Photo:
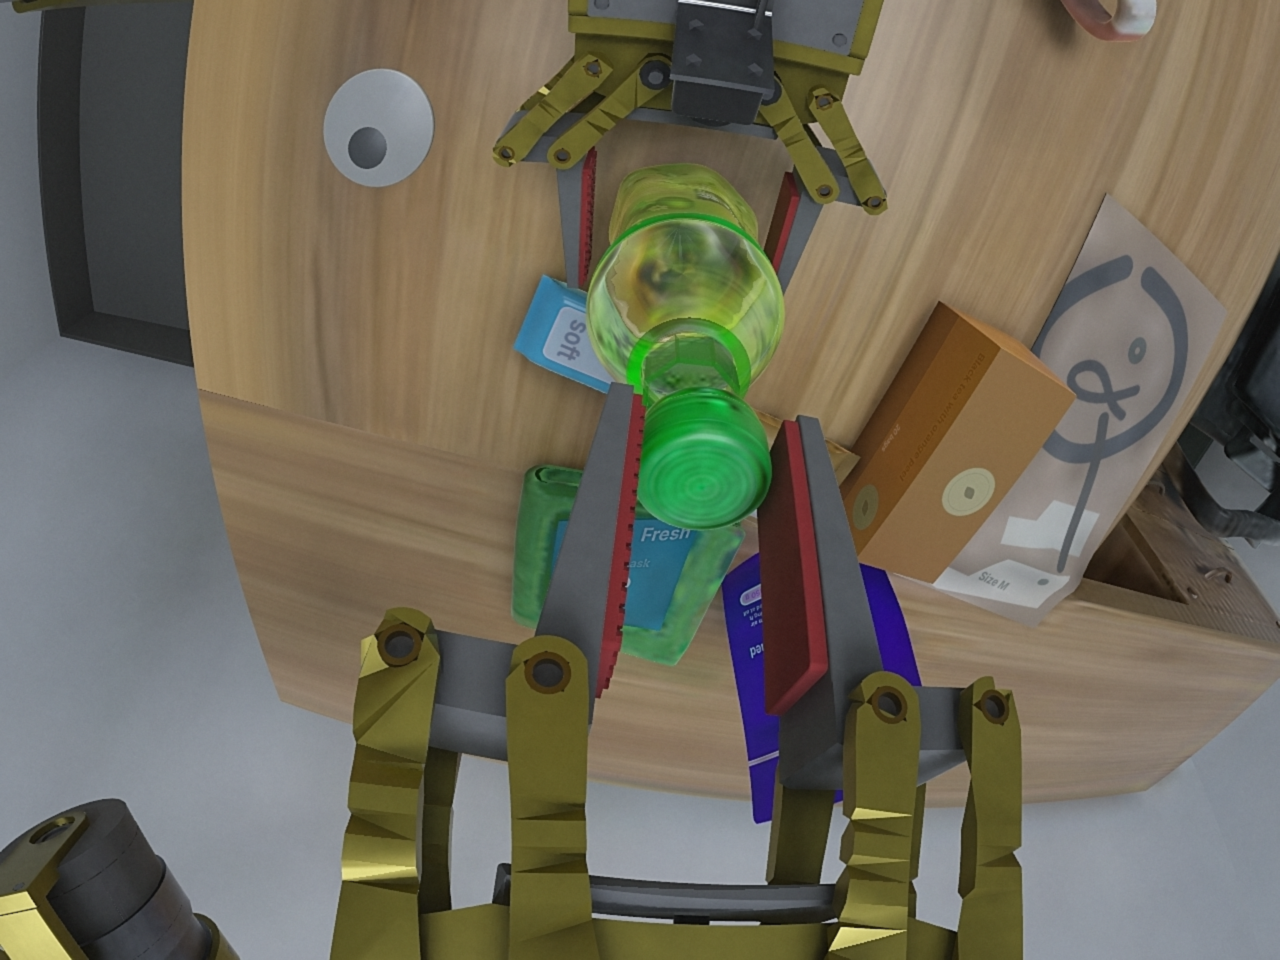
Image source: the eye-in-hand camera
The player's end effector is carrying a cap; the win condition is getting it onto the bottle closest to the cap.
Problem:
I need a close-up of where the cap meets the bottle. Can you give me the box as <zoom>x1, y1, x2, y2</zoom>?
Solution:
<zoom>620, 330, 850, 560</zoom>
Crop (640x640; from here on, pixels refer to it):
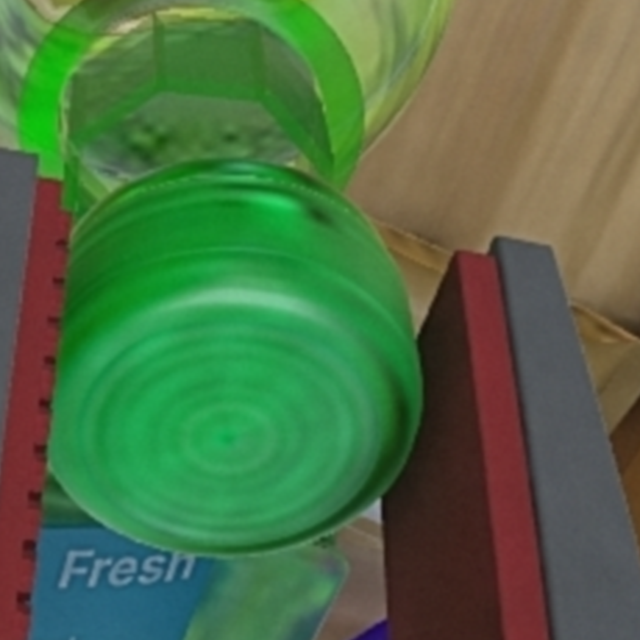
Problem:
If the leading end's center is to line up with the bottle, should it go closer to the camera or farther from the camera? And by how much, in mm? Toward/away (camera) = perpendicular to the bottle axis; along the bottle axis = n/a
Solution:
3.7 mm closer
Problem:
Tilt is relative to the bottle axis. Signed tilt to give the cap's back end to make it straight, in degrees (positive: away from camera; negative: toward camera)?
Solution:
-5°
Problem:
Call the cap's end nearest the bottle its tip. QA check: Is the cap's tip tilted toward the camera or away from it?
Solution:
The tip is tilted 5° toward the camera.
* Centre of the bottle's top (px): (195, 201)
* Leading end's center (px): (223, 297)
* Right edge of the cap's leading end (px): (394, 290)
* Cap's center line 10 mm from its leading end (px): (226, 376)
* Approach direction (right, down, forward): [0.04, -0.60, 0.80]
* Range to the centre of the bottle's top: 14.6 cm
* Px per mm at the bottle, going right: 11.7
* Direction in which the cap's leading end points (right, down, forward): [0.05, -0.67, 0.74]
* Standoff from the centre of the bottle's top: 9.8 mm
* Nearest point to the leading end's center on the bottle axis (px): (198, 260)
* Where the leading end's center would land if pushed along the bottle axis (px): (219, 236)
